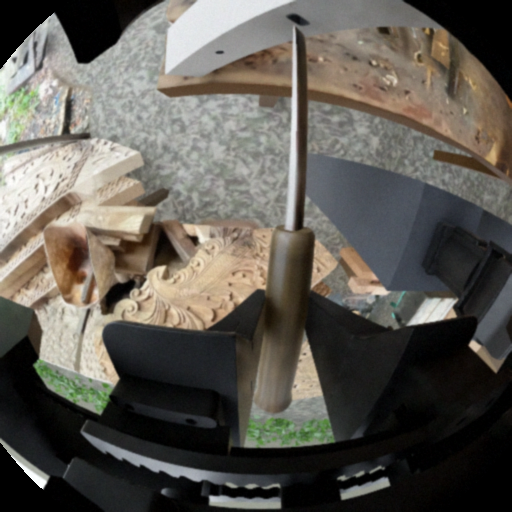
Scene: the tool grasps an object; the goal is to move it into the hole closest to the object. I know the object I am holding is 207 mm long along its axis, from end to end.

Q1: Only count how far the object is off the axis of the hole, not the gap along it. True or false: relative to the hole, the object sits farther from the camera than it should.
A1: False

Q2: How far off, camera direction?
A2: 2 mm too close to the camera.

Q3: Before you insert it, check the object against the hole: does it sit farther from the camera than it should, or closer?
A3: Closer

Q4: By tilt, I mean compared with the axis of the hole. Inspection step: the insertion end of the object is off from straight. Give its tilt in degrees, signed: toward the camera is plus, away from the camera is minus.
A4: -9°

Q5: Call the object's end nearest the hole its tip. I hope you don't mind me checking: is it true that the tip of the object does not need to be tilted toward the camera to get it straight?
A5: No
